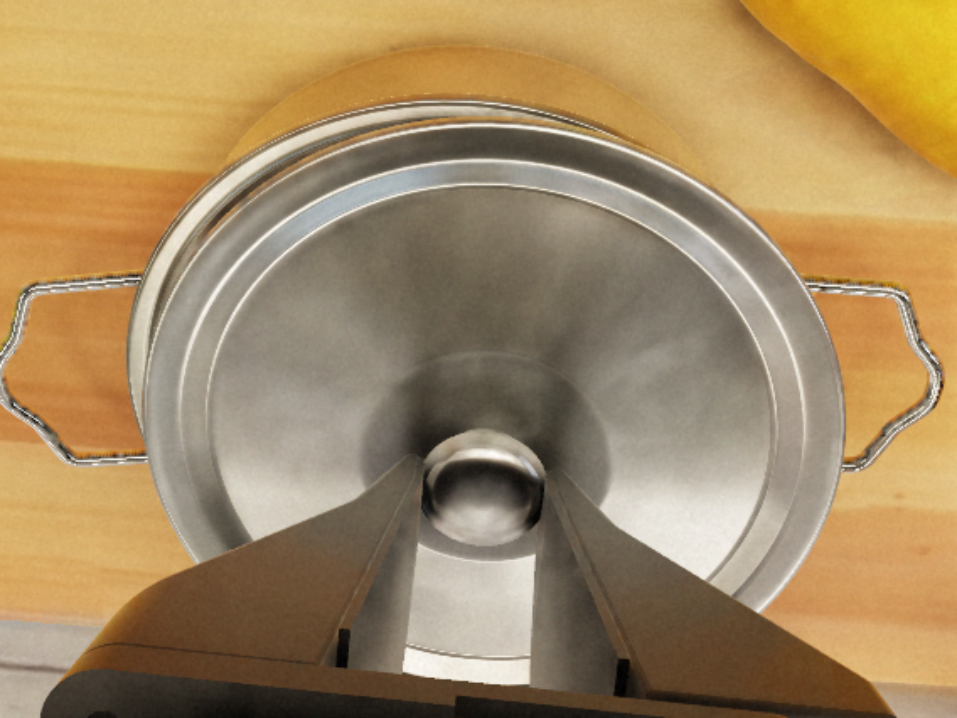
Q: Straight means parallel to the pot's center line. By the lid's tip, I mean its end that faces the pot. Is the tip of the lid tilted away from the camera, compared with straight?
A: Yes
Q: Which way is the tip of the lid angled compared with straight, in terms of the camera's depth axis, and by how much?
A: Away from the camera, 6°
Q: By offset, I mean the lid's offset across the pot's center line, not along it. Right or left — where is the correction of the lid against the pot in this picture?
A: Left
